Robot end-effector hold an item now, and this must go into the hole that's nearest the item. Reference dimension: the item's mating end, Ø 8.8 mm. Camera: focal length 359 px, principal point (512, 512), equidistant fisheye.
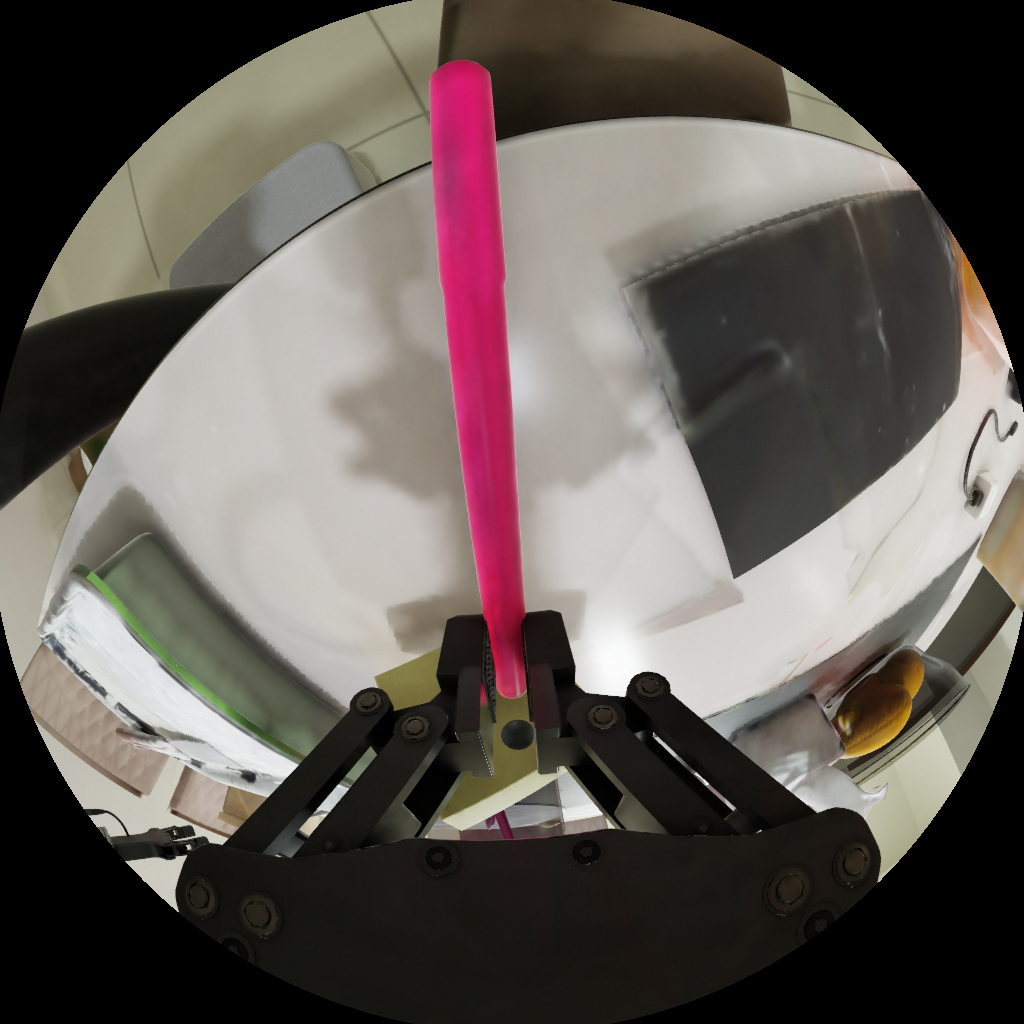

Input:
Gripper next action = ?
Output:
Swing the item's tail end 5° toward the camera, pivoting on its leading end. Move the item 3.9 mm toward the camera. Then guide it straight in.

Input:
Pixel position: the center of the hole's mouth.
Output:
(518, 734)

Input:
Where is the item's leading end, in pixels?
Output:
(512, 688)

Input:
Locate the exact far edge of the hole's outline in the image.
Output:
(516, 720)

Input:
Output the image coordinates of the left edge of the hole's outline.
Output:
(502, 736)

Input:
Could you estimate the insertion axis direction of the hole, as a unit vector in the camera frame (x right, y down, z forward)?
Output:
[0.06, 0.83, 0.56]

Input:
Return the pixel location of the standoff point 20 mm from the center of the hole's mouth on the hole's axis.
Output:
(514, 709)

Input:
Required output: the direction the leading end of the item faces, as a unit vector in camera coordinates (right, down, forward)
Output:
[0.06, 0.88, 0.48]

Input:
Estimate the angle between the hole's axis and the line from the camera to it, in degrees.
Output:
21°

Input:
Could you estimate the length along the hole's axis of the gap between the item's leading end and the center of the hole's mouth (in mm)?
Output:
25.3 mm

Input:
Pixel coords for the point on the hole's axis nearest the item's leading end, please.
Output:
(513, 701)
